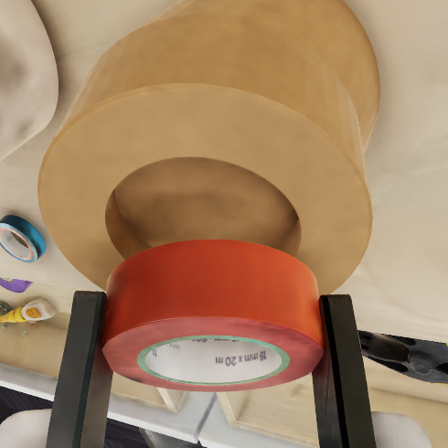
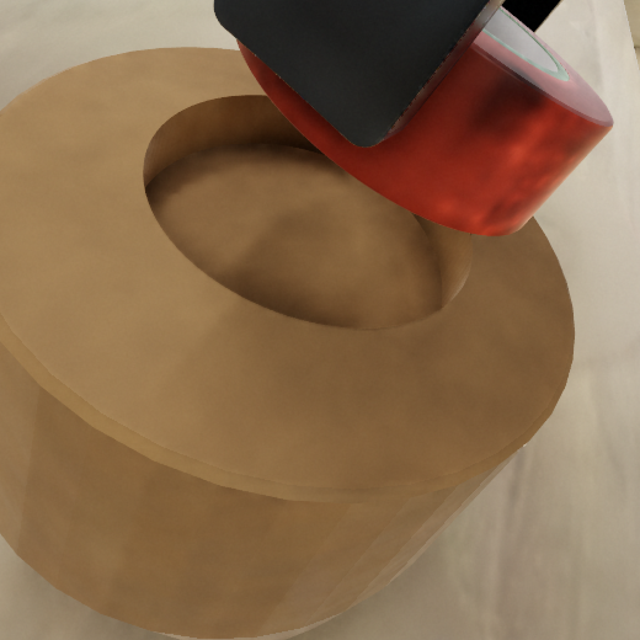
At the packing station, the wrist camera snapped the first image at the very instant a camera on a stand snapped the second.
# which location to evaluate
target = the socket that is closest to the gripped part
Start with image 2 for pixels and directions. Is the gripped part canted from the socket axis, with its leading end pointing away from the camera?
no

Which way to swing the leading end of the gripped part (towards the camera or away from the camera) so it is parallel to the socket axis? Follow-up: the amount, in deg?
3 deg away

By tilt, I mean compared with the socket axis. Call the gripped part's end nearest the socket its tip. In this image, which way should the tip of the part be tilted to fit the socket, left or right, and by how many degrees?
Right, 12 degrees

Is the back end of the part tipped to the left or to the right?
right

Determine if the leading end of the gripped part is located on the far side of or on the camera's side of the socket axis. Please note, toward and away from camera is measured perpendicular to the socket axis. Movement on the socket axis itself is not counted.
far side

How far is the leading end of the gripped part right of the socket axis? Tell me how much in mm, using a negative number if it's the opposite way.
4

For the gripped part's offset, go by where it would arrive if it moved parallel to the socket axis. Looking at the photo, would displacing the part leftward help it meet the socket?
Yes
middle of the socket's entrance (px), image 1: (202, 235)
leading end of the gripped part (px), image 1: (212, 291)
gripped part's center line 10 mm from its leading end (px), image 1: (212, 328)
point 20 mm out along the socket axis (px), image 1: (192, 293)
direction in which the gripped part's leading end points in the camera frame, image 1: [-0.01, -0.86, 0.51]
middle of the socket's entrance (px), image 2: (326, 185)
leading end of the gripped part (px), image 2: (394, 103)
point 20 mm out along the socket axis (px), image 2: (372, 80)
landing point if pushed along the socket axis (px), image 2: (355, 185)
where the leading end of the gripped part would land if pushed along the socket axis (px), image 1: (218, 244)

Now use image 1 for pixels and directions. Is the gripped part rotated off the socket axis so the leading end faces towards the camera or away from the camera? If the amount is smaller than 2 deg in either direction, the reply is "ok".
towards

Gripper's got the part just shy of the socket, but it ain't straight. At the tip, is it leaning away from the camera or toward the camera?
Toward

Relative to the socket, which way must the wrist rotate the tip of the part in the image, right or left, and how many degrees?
Right, 7 degrees

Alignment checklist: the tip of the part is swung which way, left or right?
left
